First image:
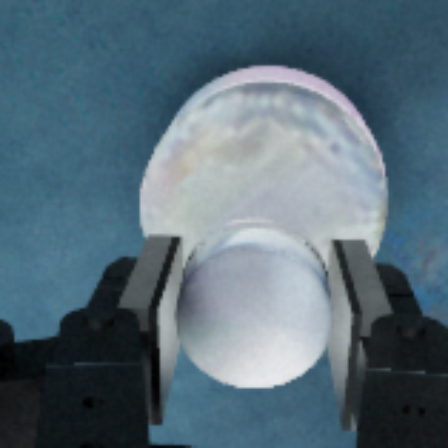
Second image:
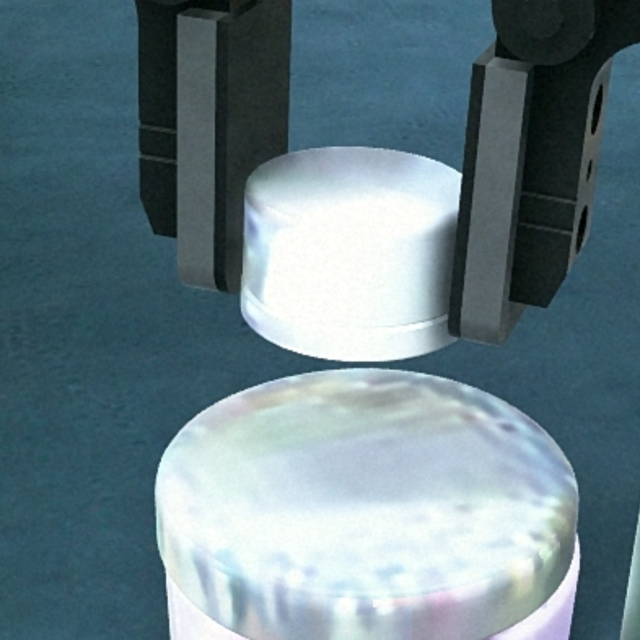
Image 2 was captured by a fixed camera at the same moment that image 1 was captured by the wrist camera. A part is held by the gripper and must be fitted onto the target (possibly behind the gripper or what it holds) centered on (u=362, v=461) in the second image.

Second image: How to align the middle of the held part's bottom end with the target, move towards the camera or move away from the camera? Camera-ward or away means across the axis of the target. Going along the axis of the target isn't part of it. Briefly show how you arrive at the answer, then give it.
The second image: leading end at (355, 316), target at (362, 461)
The first image: leading end at (255, 283), target at (259, 218)
Let g be the gap along the axis, d the offset away from the second image's camera, and s the offset to the right in the second image
s ≈ -1.6 mm
In the second image it looks 19.2 mm out along the axis: 0.84 g + 0.55 d = 19.2
In the first image it looks 13.7 mm out along the axis: 0.38 g - 0.88 d - 0.28 s = 13.7
Solving: g = 25.5 mm, d = -4.0 mm
So: Away
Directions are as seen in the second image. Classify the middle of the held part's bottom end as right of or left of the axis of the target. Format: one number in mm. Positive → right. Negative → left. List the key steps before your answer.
Leading end at (355, 316), target at (362, 461)
Gap along the axis ≈ 25.5 mm
Pushed straight on, it lands at (350, 476)
Its miss has a component of 11.4 px left
Scale that way ≈ 7.12 px/mm
Offset = 11.4 / 7.12 = 1.6 mm
So: -1.6
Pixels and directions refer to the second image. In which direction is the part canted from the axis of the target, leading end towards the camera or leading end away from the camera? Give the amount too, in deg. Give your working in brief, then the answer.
If it were straight, the part would be seen about 62° from end-on
It's seen about 66° from end-on
Its rear end leans 66 - 62 = 4° away from the camera, so its leading end points towards the camera
So: 4° towards
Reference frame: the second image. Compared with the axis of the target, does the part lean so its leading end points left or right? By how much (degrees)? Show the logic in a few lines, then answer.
Leading end at (355, 316)
10 mm back along its center line: (359, 246)
If it were straight, that would be at (357, 249)
The difference has a component of 1.9 px right
At about 7.7 px/mm, that's 1.9 / 7.7 = 0.2 mm
Its rear end leans asin(0.2 / 10) = 1° that way, so its leading end points left
So: 1° left
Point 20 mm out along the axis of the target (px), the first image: (258, 254)
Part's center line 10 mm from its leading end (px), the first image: (254, 302)
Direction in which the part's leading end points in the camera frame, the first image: [0.04, -0.28, 0.96]
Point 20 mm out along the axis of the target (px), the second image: (366, 338)
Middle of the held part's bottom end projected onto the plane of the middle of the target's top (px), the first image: (257, 234)
